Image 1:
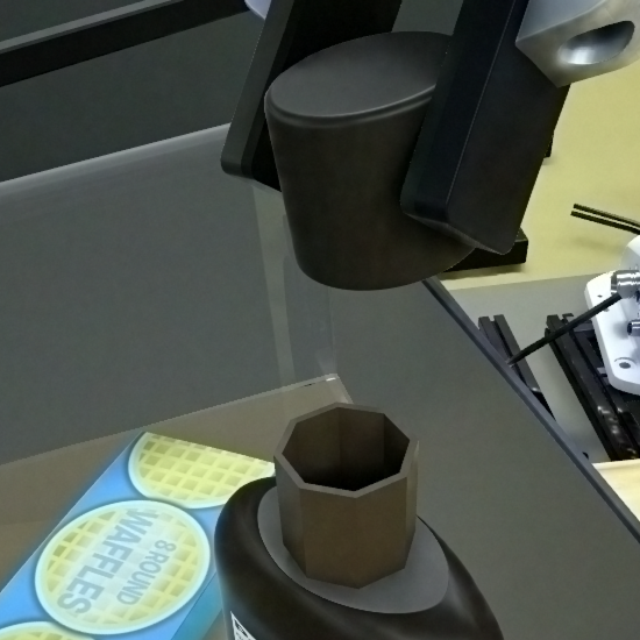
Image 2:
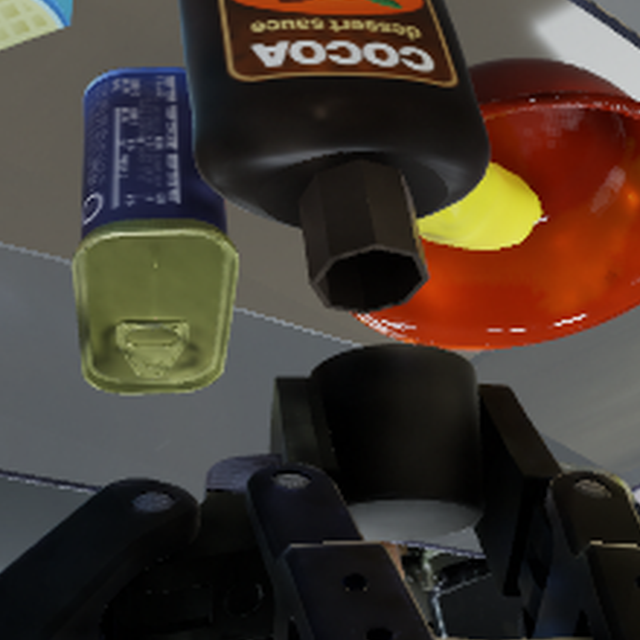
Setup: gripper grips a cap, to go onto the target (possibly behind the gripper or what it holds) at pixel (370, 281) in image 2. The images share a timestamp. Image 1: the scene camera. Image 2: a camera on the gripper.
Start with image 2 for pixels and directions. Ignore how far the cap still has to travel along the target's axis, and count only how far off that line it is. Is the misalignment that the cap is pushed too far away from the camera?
No
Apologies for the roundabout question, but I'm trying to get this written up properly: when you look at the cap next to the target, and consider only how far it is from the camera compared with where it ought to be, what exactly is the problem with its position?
It's too close to the camera
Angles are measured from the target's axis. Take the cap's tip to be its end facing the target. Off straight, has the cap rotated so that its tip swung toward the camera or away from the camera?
Toward the camera
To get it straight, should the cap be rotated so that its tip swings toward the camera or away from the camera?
Away from the camera
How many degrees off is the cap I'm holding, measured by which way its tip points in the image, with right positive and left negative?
7°
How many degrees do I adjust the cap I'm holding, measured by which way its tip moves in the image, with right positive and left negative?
-7°
